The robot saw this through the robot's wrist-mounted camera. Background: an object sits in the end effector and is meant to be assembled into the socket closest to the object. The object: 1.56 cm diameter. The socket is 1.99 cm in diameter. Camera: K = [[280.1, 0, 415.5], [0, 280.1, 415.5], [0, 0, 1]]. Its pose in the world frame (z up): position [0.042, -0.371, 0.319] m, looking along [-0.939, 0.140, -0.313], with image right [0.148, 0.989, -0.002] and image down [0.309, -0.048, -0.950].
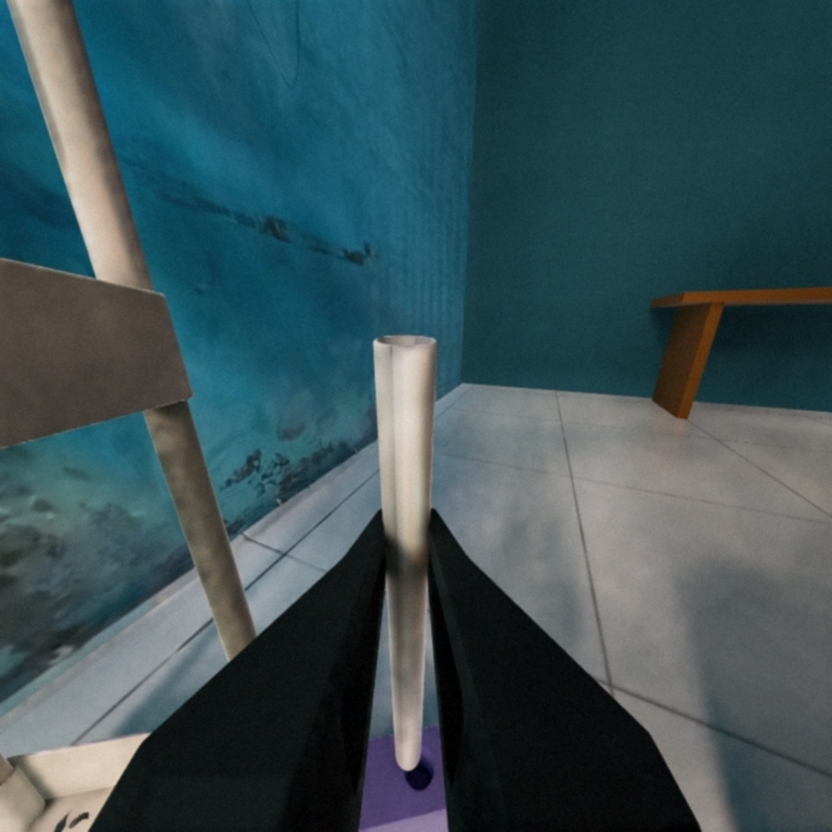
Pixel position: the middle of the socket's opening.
(418, 766)

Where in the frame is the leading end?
(408, 750)

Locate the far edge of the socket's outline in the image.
(418, 744)

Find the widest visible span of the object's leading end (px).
38 px

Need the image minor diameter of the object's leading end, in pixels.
25 px

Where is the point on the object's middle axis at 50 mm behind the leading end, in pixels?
(407, 712)

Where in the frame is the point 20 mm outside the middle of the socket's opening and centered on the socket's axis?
(419, 748)

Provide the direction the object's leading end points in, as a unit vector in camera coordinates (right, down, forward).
[-0.01, 0.91, 0.42]

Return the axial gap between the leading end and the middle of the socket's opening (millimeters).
24.9 mm

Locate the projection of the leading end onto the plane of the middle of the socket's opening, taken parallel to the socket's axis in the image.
(408, 773)

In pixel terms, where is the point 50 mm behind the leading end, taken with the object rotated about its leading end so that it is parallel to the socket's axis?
(407, 699)

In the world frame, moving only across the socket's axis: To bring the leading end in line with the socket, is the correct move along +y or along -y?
+y

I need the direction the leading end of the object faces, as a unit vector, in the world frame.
[-0.11, 0.01, -0.99]

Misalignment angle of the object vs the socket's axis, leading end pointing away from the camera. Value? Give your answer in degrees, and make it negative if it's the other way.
6

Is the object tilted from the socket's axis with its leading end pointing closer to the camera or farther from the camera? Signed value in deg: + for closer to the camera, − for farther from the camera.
-6

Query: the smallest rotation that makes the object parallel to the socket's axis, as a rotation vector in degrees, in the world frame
[0, -7, 0]

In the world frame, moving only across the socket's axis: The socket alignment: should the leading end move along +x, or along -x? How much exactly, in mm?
-x, 1.9 mm

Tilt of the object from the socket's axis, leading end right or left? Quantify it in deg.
Left, 1 degree

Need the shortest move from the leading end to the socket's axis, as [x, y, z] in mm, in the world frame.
[-1.9, 7.0, 0.0]

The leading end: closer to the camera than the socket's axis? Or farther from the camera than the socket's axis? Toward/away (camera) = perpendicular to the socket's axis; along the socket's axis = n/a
Closer

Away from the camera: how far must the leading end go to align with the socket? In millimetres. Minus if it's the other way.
2.8
